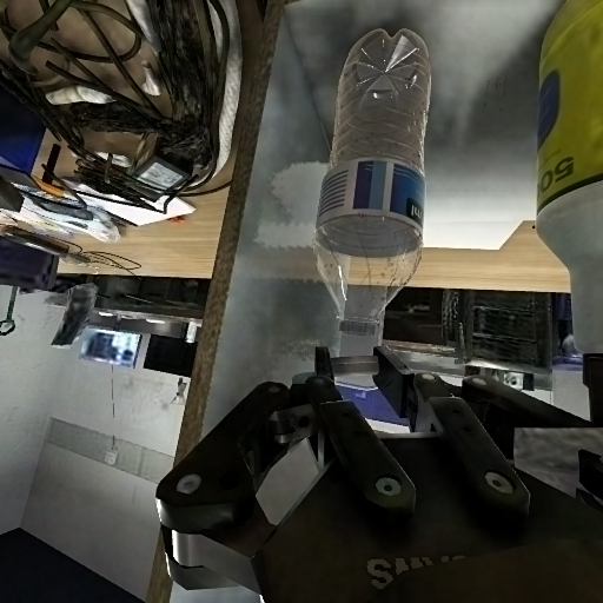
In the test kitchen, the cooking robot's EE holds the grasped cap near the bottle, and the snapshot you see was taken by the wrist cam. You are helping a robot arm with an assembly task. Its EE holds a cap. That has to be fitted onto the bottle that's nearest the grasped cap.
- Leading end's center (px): (352, 357)
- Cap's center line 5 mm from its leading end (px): (353, 366)
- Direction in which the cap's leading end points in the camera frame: [-0.05, -0.97, 0.23]
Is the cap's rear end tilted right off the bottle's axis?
Yes
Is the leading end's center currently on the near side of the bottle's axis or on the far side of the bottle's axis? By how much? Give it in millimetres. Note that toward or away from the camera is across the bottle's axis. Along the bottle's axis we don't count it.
Hard to tell from this view: somewhere between 20.0 mm to the near side and 8.0 mm to the far side. I'd look again from closer, or from another side.
